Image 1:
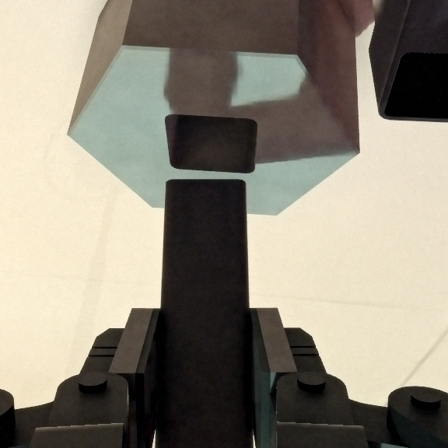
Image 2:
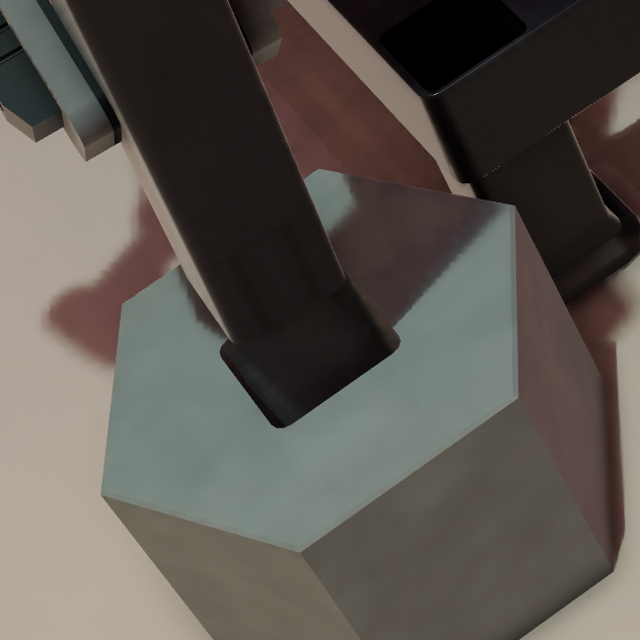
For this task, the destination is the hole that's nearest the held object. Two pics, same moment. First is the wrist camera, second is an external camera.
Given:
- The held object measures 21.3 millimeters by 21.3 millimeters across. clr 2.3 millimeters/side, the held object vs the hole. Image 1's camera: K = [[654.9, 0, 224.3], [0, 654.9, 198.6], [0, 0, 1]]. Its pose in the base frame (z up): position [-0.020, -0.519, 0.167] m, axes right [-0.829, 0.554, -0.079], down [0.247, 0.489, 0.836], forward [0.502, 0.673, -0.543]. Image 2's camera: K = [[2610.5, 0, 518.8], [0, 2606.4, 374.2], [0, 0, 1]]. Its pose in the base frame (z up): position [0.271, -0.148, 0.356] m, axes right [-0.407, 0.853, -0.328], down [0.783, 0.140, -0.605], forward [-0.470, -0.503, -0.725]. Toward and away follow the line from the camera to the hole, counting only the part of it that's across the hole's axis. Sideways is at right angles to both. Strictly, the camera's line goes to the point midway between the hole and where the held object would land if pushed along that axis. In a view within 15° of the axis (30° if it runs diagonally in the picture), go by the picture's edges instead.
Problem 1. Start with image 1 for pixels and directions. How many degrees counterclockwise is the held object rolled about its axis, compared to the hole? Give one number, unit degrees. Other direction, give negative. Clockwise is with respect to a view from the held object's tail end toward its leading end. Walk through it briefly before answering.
Across its leading end, its midline runs from (167, 198) to (244, 198)
Matched to the hole, that would run from (167, 198) to (244, 197)
So it's rolled about 1° clockwise
Answer: -1

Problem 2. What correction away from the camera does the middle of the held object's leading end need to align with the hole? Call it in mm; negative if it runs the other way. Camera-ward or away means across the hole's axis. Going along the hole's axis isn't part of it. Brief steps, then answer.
Image 1: leading end at (205, 198), hole at (211, 145)
Image 2: leading end at (265, 278), hole at (308, 346)
Let g be the gap along the axis, d the offset away from image 1's camera, and s the offset to the right in image 1
s ≈ 0.1 mm
In image 1 it looks 14.5 mm out along the axis: 0.79 g + 0.61 d = 14.5
In image 2 it looks 13.2 mm out along the axis: 0.72 g - 0.69 d - 0.01 s = 13.2
Solving: g = 18.3 mm, d = 0.0 mm
Answer: 0.0

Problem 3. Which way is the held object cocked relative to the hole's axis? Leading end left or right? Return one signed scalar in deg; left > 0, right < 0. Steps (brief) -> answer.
Leading end at (205, 198)
50 mm back along its center line: (204, 382)
If it were straight, that would be at (185, 377)
The difference has a component of 19.9 px right
At about 4.24 px/mm, that's 19.9 / 4.24 = 4.7 mm
Its tail end leans asin(4.7 / 50) = 5° that way, so its leading end points left
Answer: 5

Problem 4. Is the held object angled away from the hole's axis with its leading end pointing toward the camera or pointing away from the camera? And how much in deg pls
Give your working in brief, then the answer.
Leading end at (205, 198)
50 mm back along its center line: (204, 382)
If it were straight, that would be at (185, 377)
The difference has a component of 4.3 px away from the camera
At about 1.31 px/mm, that's 4.3 / 1.31 = 3.3 mm
Its tail end leans asin(3.3 / 50) = 4° that way, so its leading end points toward the camera
Answer: 4 deg toward
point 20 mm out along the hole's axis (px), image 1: (205, 203)
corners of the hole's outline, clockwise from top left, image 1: (163, 113), (258, 119), (254, 174), (170, 168)
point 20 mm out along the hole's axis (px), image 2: (261, 271)
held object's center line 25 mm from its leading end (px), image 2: (219, 176)
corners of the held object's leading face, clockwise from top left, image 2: (183, 272), (293, 209), (350, 283), (236, 350)
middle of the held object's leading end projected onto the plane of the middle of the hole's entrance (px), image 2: (309, 346)
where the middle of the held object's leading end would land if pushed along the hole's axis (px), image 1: (211, 145)

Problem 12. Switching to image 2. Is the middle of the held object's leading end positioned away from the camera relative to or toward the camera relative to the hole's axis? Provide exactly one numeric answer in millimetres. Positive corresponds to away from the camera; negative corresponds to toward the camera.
-0.1
